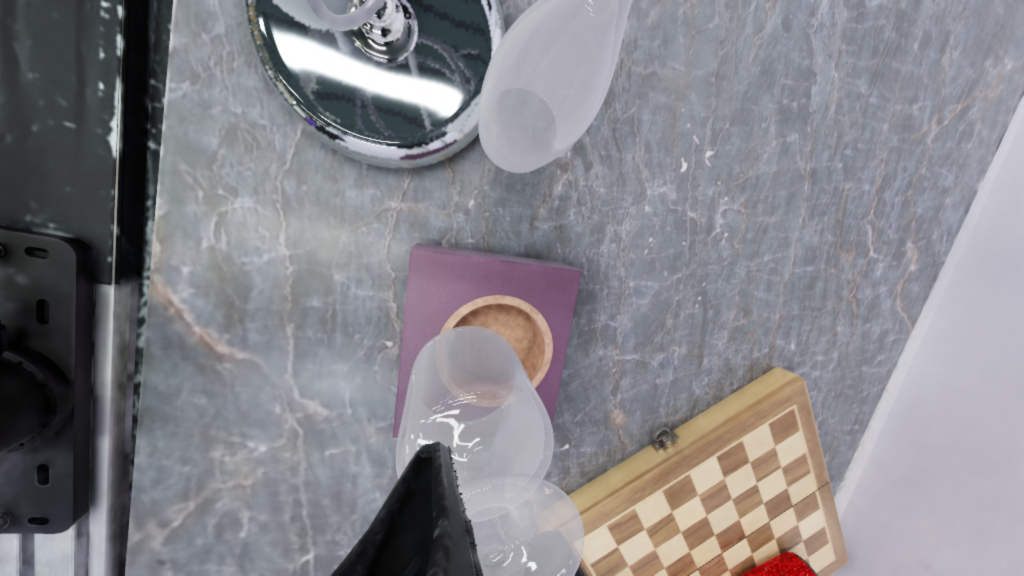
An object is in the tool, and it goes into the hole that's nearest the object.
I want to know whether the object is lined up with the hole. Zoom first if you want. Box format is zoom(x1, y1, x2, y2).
zoom(240, 186, 630, 576)
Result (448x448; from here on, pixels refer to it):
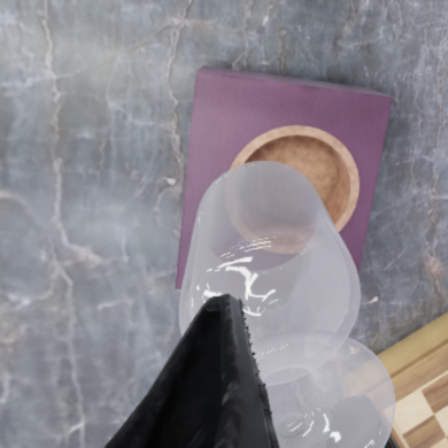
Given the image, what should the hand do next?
Move the object 22 mm to the right and 4 mm toward the viewer. Then push it straight in.
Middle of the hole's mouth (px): (294, 191)
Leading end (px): (261, 219)
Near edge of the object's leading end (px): (245, 162)
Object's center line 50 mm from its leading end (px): (269, 277)
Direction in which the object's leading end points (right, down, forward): [-0.21, -0.22, 0.95]
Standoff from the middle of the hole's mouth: 14 mm
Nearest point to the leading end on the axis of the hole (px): (298, 201)
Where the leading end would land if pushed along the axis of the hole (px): (259, 208)
